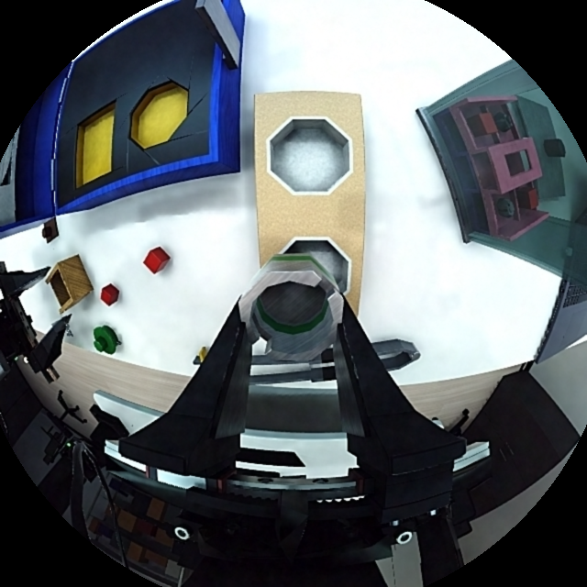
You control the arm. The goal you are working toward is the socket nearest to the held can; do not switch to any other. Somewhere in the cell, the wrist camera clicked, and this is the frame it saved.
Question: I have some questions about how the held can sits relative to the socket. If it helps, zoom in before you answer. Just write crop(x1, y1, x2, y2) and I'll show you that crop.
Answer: crop(240, 180, 410, 350)
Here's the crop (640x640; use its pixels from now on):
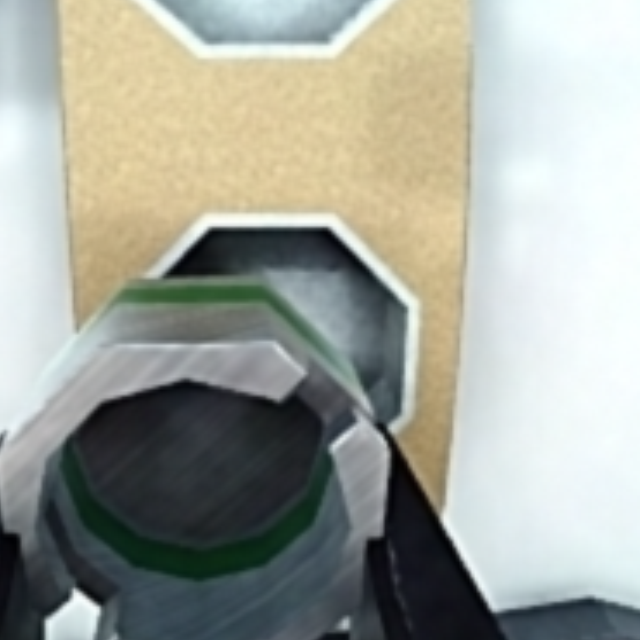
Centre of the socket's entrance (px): x=269, y=362
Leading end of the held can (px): x=198, y=422
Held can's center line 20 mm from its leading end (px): x=194, y=487
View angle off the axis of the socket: 18°
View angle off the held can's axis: 23°
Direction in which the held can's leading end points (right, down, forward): [0.02, -0.39, 0.92]
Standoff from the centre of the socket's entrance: 18.0 mm
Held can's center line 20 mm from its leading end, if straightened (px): x=192, y=487
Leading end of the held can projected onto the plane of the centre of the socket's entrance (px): x=202, y=379

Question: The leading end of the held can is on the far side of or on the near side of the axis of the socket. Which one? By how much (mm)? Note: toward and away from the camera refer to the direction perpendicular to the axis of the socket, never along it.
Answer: 2.6 mm to the far side

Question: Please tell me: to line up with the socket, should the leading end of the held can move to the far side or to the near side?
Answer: Near side

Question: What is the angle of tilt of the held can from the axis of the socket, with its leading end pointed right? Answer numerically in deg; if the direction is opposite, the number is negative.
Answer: 0

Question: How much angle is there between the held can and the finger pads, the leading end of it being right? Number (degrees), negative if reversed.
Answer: 0

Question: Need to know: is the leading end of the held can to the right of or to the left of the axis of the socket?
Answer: Left

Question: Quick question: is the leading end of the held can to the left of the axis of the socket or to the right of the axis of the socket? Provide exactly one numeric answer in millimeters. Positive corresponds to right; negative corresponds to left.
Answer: -10.6
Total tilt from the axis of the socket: 0°
